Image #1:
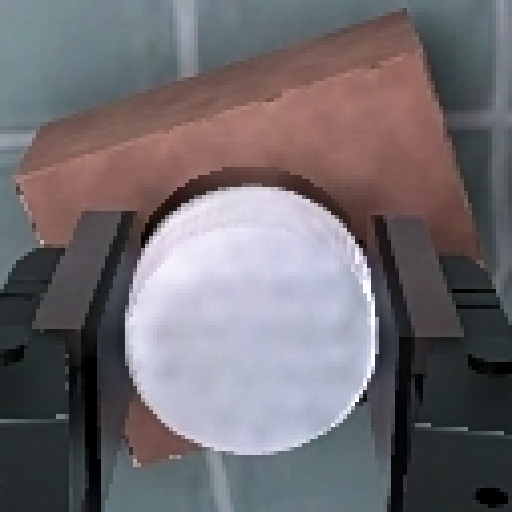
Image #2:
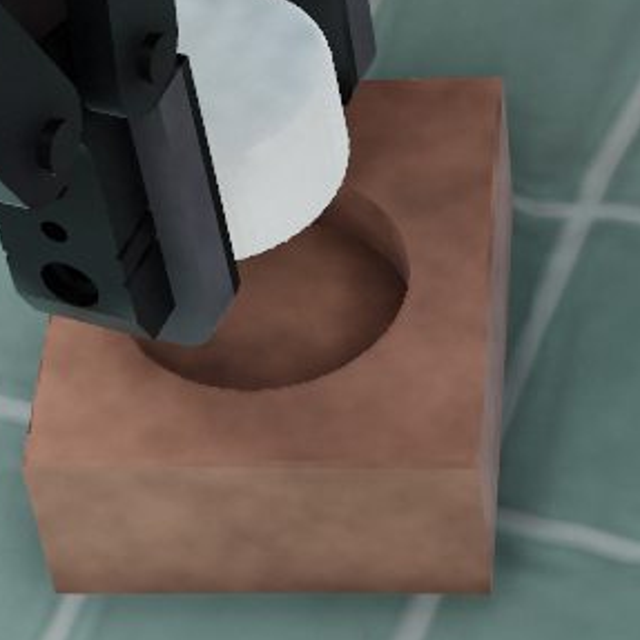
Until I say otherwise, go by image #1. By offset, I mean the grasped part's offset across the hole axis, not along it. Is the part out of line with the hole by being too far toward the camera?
Yes
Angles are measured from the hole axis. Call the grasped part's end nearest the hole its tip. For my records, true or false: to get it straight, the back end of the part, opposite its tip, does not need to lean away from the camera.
False
